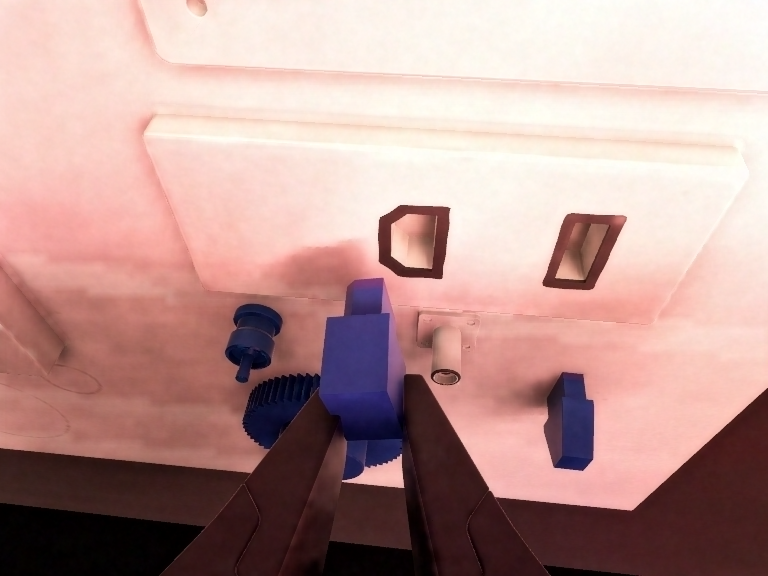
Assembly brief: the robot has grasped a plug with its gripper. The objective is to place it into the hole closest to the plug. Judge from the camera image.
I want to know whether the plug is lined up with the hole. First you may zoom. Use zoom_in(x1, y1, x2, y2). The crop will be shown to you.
zoom_in(200, 150, 510, 460)
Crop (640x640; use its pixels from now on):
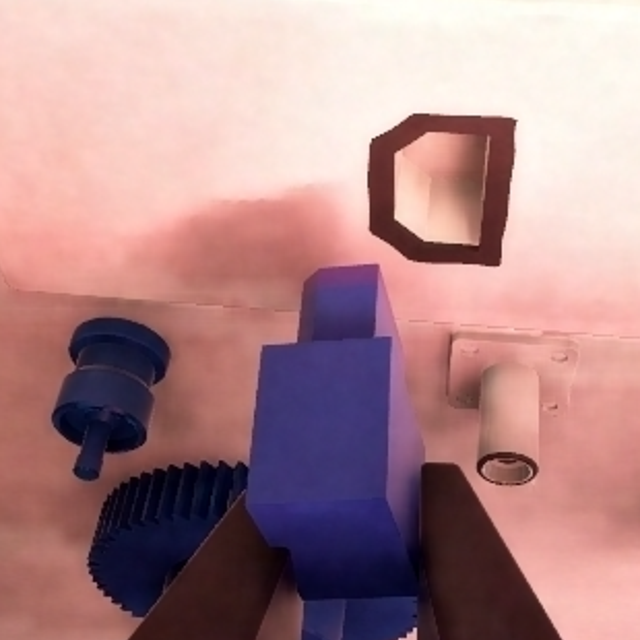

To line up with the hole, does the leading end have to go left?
No

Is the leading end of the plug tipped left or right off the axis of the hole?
Left

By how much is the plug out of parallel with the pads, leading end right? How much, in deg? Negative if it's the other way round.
0

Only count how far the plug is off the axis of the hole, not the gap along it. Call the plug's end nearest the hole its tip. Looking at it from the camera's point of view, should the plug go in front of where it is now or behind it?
front

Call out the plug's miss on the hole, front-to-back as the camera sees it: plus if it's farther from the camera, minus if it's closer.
+3.4 mm

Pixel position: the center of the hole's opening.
[438, 193]

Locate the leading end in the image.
[354, 315]

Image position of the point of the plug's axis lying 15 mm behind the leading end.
[347, 442]

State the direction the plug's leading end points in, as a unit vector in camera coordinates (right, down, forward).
[0.03, -0.80, 0.60]

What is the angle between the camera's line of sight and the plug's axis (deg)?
54

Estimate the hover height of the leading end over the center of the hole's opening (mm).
15.4

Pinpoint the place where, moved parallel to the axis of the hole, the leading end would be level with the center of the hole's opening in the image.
[370, 206]

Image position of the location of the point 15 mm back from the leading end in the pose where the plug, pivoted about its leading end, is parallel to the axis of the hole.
[337, 439]

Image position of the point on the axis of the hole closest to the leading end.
[428, 304]
